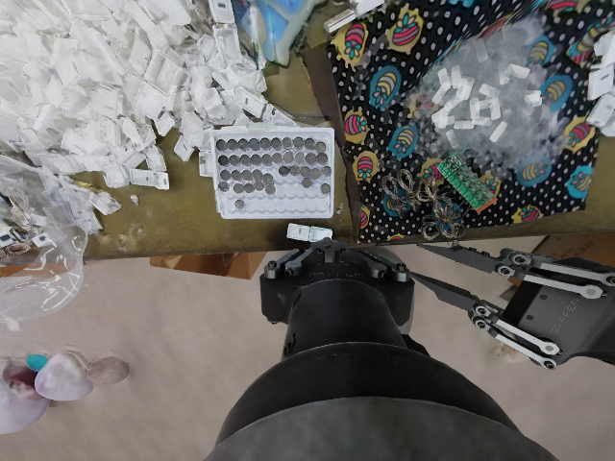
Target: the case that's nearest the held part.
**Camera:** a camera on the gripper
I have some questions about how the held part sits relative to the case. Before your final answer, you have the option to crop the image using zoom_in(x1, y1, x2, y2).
zoom_in(270, 190, 370, 290)
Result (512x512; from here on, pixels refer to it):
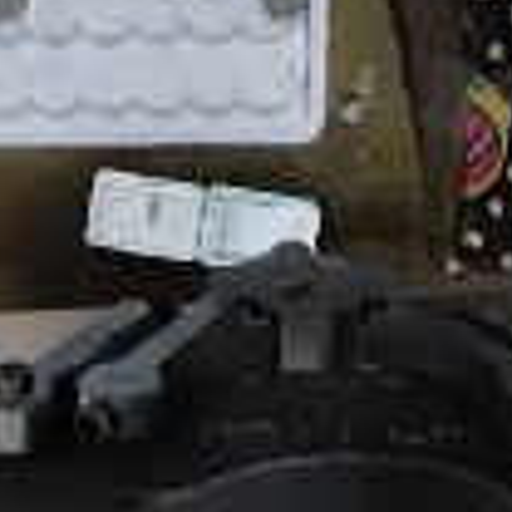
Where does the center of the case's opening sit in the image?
(258, 236)
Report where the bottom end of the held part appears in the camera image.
(290, 259)
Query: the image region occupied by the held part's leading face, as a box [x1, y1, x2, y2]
[265, 236, 315, 281]
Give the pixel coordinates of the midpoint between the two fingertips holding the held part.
(289, 264)
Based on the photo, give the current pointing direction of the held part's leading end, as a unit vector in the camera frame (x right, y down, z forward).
[0.05, -0.39, 0.92]
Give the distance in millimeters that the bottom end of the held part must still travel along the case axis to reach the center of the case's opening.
Hard to tell from this far: roughly 4 to 30 mm. A closer look would help.
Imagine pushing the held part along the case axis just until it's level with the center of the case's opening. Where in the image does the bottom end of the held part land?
(287, 243)
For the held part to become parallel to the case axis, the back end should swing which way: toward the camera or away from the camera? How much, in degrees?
Unclear from this view: somewhere between 62° toward and 21° away. A closer look or another angle would help.
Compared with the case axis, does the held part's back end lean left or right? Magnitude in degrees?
Can't tell exactly from this view: probably between 56° left and 26° right. I'd look again from closer, or from another side.
